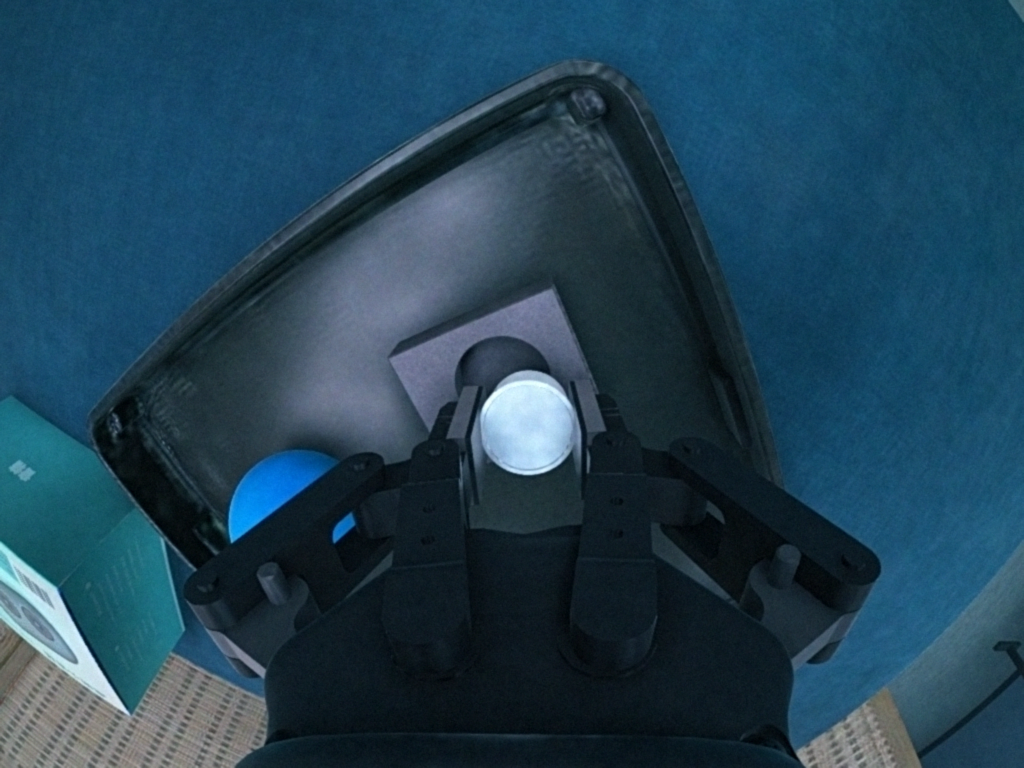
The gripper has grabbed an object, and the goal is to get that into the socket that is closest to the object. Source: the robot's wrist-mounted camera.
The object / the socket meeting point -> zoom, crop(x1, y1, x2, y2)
crop(410, 250, 690, 530)
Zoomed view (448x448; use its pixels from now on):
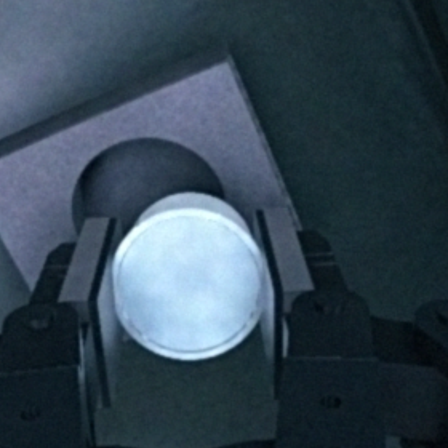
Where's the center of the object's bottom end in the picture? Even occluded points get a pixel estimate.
(190, 254)
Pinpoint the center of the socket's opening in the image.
(148, 212)
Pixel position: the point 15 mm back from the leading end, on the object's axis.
(189, 273)
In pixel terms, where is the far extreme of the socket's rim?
(144, 280)
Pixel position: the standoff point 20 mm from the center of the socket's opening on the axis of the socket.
(143, 252)
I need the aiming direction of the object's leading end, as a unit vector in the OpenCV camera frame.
[0.05, -0.20, 0.98]
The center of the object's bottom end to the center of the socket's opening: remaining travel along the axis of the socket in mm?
5 mm
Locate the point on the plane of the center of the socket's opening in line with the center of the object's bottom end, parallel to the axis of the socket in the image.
(190, 243)
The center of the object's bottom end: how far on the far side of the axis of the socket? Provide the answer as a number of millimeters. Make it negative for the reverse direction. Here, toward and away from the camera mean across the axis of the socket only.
+7
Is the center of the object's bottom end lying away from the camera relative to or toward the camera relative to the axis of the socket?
away
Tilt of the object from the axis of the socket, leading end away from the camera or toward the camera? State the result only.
away
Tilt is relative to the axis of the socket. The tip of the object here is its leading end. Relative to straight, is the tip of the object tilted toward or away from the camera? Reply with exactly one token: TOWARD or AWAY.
AWAY
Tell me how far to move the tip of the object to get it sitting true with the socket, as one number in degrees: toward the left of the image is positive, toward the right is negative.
2°
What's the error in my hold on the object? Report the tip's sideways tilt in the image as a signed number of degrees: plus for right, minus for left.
2°
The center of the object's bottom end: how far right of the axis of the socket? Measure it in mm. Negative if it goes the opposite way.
+10
